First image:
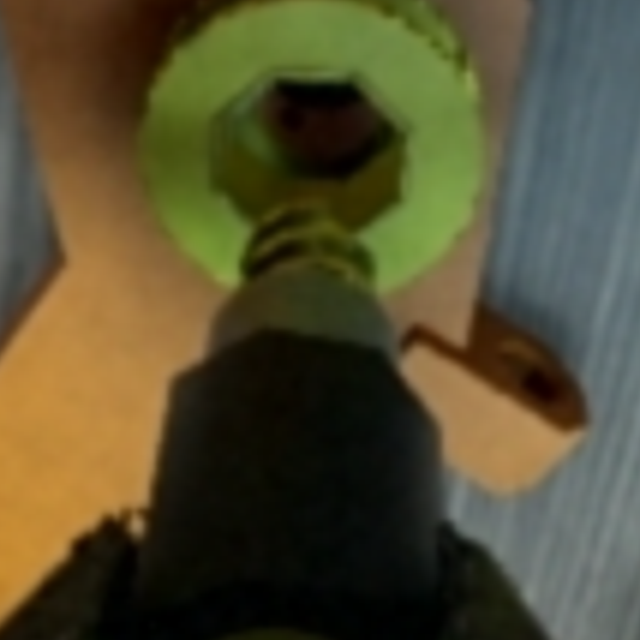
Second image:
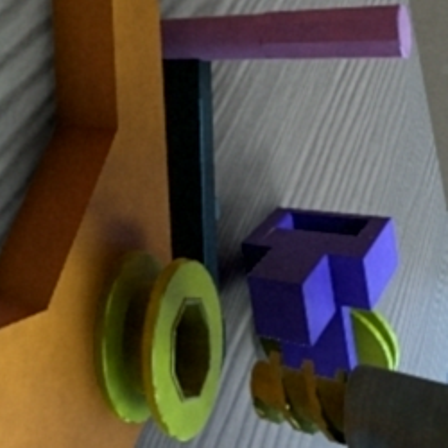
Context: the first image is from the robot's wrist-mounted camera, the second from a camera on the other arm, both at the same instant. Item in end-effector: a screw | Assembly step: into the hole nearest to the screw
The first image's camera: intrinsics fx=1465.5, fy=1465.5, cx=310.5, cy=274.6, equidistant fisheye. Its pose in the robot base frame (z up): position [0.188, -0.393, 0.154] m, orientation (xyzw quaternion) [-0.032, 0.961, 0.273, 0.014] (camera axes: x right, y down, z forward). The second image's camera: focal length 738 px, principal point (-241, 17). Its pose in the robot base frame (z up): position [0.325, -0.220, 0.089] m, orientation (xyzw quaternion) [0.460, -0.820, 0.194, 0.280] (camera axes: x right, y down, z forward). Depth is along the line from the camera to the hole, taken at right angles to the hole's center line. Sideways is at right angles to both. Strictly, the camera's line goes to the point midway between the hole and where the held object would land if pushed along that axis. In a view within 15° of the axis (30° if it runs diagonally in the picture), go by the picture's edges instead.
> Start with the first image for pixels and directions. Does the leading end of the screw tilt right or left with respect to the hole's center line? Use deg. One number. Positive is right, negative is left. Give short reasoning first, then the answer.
Leading end at (309, 250)
30 mm back along its center line: (295, 461)
If it were straight, that would be at (291, 456)
The difference has a component of 4.1 px right
At about 13.43 px/mm, that's 4.1 / 13.43 = 0.3 mm
Its rear end leans asin(0.3 / 30) = 1° that way, so its leading end points left
Answer: -1
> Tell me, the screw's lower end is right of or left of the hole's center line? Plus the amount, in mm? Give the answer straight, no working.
0.7 mm right
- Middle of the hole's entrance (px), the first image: (310, 162)
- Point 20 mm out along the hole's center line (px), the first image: (300, 269)
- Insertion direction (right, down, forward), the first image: [0.04, -0.52, 0.85]
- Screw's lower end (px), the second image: (256, 381)
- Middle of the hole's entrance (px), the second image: (193, 348)
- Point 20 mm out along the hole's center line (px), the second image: (315, 380)
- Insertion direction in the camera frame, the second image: [-0.64, 0.06, 0.77]
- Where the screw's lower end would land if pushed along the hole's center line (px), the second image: (188, 363)
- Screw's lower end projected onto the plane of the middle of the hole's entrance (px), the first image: (314, 190)
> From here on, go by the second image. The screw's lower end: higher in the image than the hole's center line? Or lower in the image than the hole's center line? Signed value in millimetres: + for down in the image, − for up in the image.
+2.8
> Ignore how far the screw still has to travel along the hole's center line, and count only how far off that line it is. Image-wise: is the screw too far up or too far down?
Too far down
